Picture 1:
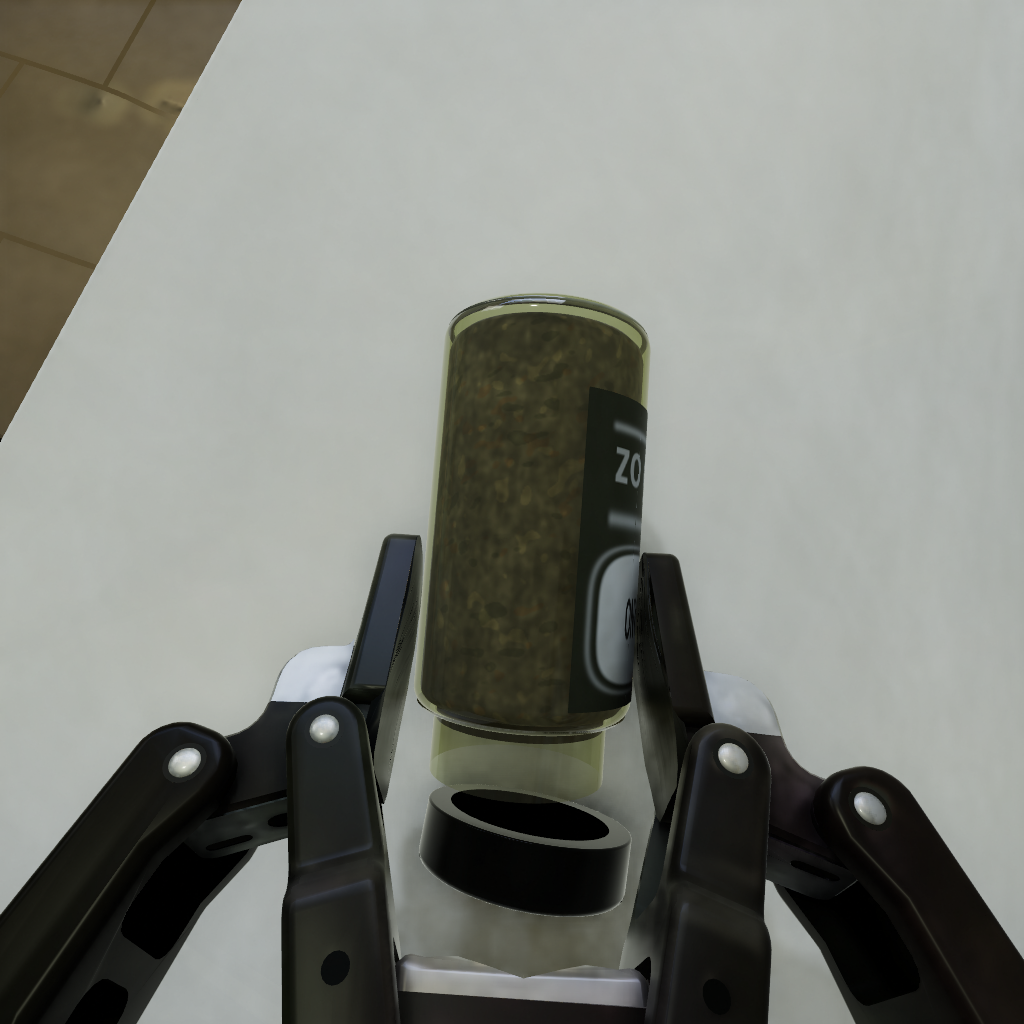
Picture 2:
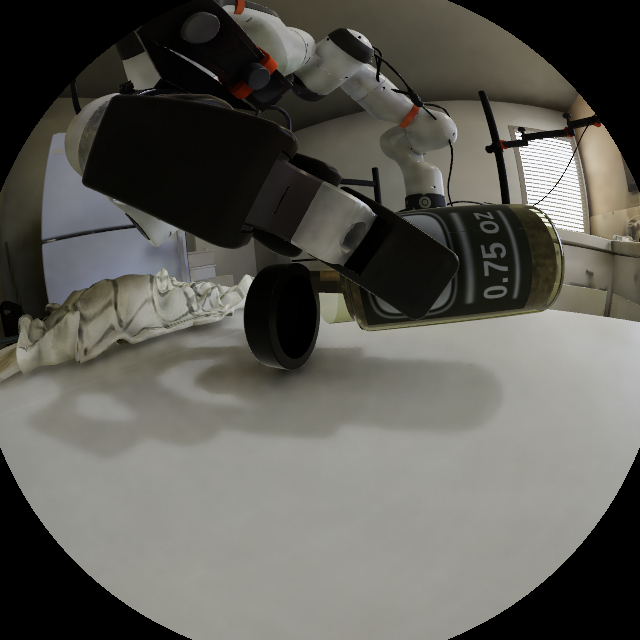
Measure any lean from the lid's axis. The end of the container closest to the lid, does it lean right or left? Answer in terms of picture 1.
It leans right.

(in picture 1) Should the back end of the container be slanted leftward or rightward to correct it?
It should be slanted rightward.

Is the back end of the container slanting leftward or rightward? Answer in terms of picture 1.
It slants leftward.

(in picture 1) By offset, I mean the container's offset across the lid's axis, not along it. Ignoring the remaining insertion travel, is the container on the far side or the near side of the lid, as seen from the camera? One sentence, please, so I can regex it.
It is on the near side.

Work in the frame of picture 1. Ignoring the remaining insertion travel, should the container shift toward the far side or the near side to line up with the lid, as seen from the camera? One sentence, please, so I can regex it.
It should shift toward the far side.

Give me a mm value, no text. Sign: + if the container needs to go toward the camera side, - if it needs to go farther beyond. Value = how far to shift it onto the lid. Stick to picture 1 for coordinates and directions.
-14.4

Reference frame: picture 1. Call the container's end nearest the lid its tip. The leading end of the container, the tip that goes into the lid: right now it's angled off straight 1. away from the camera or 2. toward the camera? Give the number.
1

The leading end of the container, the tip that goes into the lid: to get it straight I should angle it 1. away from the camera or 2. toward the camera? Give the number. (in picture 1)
2

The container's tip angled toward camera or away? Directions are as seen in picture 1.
away

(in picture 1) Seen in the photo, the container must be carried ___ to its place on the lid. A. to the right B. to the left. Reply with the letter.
A

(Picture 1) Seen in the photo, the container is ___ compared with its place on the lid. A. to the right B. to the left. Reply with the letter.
B
